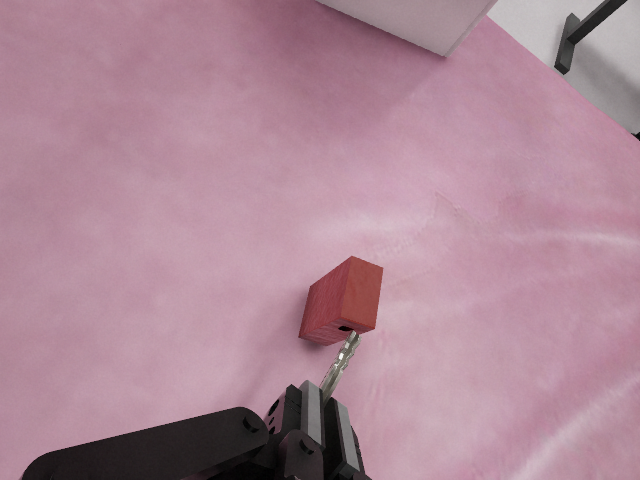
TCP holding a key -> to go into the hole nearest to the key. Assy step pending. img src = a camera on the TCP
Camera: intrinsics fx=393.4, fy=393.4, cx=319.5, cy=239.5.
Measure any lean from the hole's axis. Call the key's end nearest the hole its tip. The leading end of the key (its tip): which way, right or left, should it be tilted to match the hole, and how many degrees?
Left, 19°
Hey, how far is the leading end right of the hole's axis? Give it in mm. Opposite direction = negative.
+5
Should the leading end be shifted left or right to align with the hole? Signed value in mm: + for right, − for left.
-5
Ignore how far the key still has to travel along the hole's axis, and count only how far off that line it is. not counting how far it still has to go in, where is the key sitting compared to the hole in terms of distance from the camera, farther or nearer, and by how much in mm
nearer, 7 mm
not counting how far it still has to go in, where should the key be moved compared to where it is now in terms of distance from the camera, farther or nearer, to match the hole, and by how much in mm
farther, 7 mm
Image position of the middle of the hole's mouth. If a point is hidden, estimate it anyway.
(345, 328)
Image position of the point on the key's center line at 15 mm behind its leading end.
(338, 364)
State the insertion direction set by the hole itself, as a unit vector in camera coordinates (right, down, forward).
[0.20, -0.86, 0.47]
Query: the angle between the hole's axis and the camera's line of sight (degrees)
74
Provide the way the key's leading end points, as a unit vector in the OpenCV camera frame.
[0.51, -0.76, 0.41]
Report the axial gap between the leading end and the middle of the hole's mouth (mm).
3
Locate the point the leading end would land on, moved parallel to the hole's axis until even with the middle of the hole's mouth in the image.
(357, 326)
